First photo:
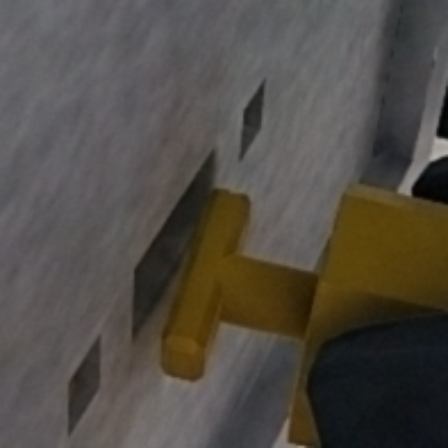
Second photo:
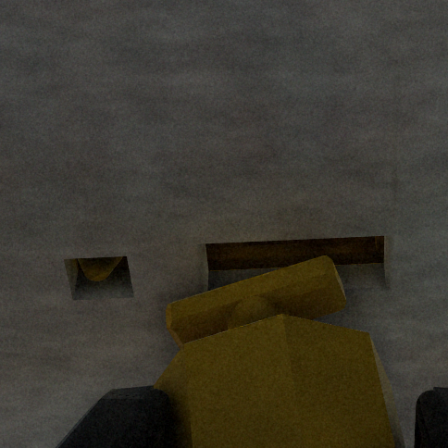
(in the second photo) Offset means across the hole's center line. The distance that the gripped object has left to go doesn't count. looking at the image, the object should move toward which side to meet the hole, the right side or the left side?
the right side
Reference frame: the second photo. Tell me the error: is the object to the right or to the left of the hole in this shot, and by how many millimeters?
To the left, 5 millimeters
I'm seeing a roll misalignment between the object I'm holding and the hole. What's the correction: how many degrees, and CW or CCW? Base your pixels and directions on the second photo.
14° CW
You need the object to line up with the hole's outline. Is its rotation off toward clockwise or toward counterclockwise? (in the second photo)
It's off toward counterclockwise.
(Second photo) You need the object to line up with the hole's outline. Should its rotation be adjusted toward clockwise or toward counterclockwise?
It should be adjusted toward clockwise.
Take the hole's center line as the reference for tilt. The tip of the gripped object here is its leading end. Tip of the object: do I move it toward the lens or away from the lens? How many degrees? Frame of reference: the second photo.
Away from the lens, 2°
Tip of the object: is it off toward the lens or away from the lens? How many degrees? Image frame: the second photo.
Toward the lens, 2°
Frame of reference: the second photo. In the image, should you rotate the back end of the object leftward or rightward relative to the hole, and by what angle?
Leftward, 7°
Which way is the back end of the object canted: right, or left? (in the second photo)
It's canted right.
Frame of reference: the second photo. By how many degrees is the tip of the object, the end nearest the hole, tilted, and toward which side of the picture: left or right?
7° to the left
